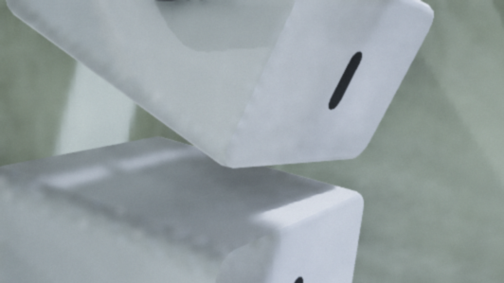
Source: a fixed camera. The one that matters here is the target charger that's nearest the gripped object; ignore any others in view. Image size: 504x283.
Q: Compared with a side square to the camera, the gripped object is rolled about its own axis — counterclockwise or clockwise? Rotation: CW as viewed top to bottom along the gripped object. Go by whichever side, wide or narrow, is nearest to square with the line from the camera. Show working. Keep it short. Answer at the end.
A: Across its bottom, its midline runs from (101, 28) to (301, 165)
Square to the camera, that would run from (56, 30) to (321, 149)
So it's rolled about 35° clockwise
So: Clockwise

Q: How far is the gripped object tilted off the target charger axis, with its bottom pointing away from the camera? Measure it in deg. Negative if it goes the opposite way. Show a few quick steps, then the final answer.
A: If it were straight, the gripped object would be seen about 80° from end-on
It's seen about 75° from end-on
Its top leans 80 - 75 = 5° closer to the camera, so its bottom points farther from the camera
So: 5

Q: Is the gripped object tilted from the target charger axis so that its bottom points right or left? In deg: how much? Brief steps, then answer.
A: Bottom at (193, 91)
10 mm back along its center line: (221, 30)
If it were straight, that would be at (199, 23)
The difference has a component of 21.9 px right
At about 7.05 px/mm, that's 21.9 / 7.05 = 3.1 mm
Its top leans asin(3.1 / 10) = 18° that way, so its bottom points left
So: Left, 18°

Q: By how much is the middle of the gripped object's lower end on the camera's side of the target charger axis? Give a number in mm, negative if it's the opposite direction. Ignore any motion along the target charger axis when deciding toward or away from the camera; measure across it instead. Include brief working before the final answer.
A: Bottom at (193, 91), target charger at (184, 179)
Gap along the axis ≈ 13.1 mm
Pushed straight on, it lands at (186, 177)
Its miss has a component of 2.2 px farther from the camera
Scale that way ≈ 1.9 px/mm
Offset = 2.2 / 1.9 = 1.2 mm
So: -1.2

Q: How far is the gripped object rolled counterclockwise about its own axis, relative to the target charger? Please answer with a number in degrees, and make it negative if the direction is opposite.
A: -1

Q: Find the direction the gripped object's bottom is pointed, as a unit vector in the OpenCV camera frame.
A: [-0.43, 0.85, 0.29]

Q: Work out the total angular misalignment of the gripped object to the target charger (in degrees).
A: 19°
